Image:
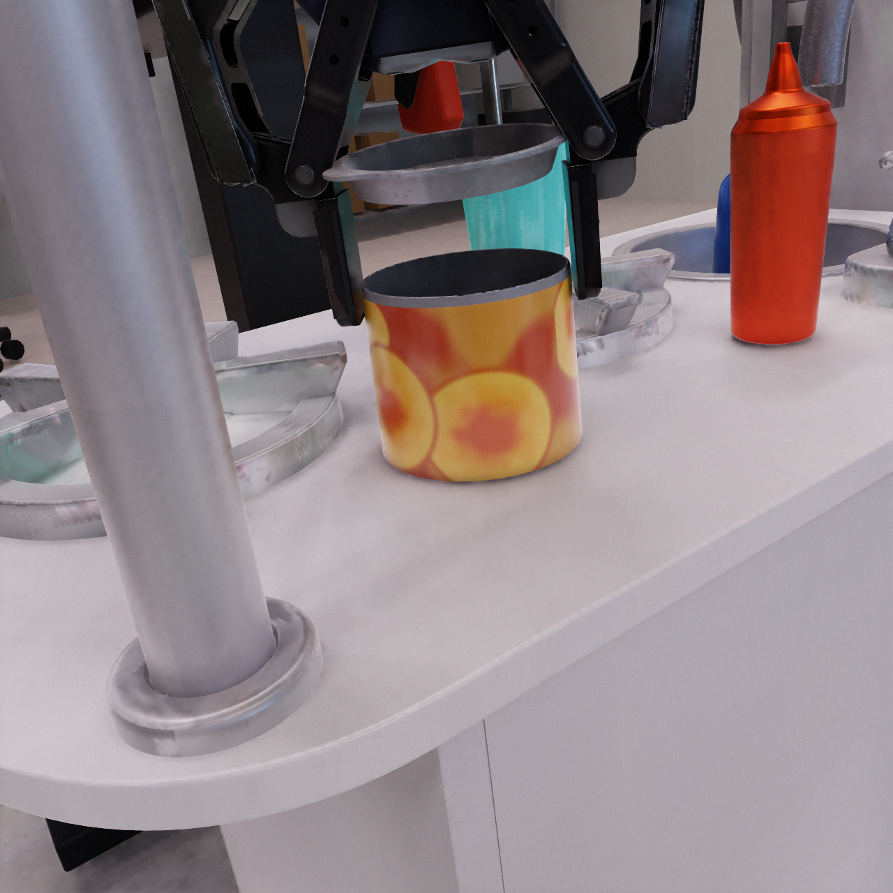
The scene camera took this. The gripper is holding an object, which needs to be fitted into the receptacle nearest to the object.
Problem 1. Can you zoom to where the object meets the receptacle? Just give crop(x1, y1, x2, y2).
crop(300, 20, 710, 430)
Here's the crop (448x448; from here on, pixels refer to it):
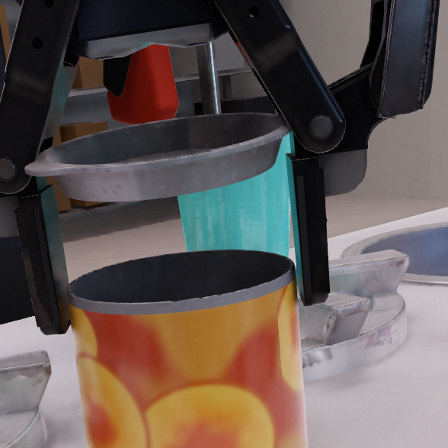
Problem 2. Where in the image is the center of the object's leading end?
(168, 174)
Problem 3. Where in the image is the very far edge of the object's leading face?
(166, 156)
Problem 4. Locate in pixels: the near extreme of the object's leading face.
(170, 197)
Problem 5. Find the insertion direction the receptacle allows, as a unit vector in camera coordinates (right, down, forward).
[0.11, 0.91, 0.40]
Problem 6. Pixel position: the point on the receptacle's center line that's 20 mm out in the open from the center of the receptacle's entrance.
(172, 198)
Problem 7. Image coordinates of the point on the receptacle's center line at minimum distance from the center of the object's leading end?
(169, 173)
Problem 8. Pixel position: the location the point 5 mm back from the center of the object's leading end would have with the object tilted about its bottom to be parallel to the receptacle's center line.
(166, 154)
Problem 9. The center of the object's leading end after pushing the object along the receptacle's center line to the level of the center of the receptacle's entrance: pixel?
(178, 275)
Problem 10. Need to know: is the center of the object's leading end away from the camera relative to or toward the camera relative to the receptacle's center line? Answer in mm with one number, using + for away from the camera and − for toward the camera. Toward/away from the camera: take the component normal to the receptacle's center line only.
-1.2
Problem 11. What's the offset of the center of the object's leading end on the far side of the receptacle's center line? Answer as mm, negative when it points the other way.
-1.2
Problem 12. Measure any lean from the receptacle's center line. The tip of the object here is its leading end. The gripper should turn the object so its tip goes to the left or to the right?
So the tip goes to the left.
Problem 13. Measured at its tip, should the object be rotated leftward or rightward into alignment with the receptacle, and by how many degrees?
Leftward, 2°
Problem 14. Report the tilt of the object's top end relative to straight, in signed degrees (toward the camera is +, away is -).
+5°
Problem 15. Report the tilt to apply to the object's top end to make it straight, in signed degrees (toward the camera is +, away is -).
-5°
